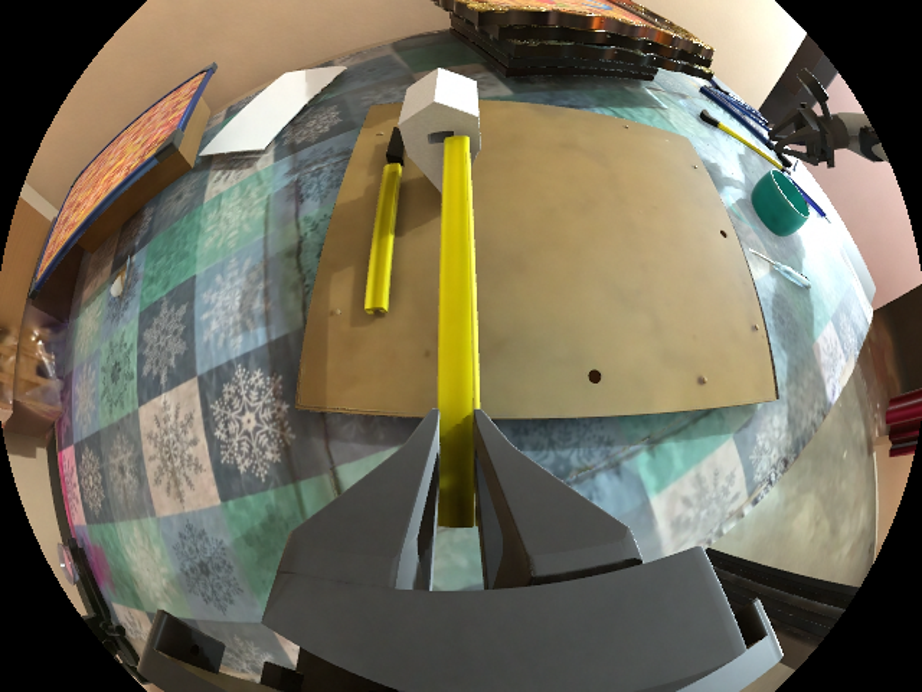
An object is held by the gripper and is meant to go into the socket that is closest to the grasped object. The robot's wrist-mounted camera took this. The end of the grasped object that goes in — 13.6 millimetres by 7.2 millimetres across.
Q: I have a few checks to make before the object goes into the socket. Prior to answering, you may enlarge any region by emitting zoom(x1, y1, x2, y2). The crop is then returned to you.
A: zoom(390, 80, 540, 230)
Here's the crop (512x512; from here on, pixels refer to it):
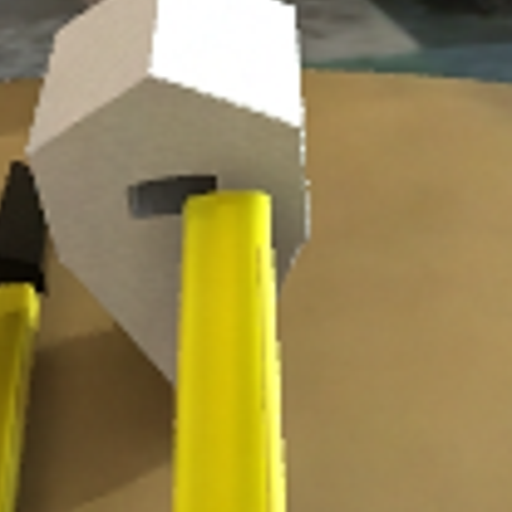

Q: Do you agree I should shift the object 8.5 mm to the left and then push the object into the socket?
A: No. Tilt the object's rear end 3° toward the viewer, pivoting on its leading end. Then make that move, and slide it straight in.

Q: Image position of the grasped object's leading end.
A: [226, 207]

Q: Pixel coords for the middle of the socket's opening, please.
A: [172, 196]

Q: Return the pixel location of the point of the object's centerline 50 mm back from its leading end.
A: [226, 442]

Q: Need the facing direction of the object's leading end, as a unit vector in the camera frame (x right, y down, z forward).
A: [0.00, -0.97, 0.24]

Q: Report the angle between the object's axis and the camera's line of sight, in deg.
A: 40°

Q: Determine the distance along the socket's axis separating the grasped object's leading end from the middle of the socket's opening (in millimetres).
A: 2.6 mm

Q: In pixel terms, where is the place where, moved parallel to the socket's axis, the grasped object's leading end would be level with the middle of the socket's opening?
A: [227, 197]

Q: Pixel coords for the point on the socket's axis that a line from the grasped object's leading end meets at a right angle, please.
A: [172, 205]

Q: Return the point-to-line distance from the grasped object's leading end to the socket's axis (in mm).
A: 8.5 mm
